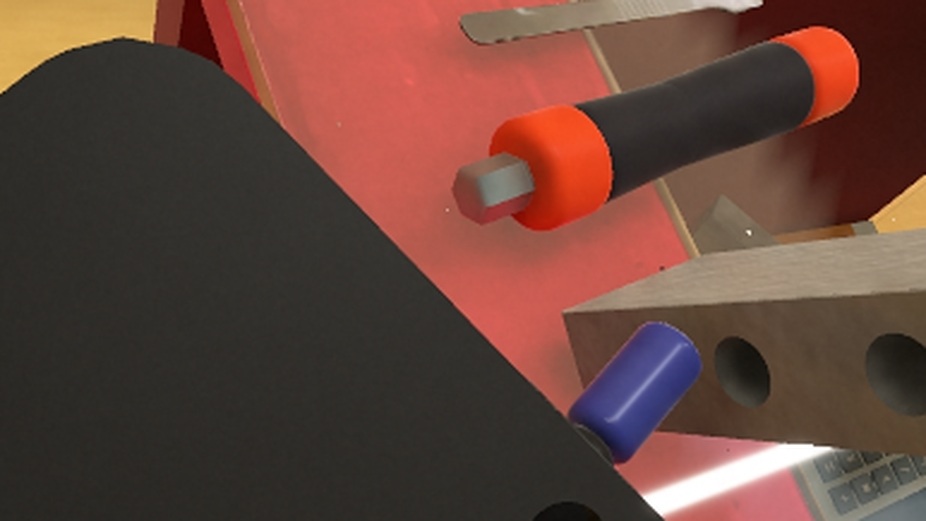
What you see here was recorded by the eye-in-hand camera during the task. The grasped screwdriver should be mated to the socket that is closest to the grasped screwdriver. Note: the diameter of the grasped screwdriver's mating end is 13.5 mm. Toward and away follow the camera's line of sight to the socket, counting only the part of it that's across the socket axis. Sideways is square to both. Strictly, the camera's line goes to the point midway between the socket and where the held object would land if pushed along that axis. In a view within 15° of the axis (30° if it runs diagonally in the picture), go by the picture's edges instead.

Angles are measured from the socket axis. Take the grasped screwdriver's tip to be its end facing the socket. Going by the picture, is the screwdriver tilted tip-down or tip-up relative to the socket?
tip-up
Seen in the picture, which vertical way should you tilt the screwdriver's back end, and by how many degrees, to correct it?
Up, 21.0°
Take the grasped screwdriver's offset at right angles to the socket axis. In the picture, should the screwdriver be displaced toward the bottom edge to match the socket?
Yes
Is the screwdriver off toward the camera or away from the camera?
toward the camera
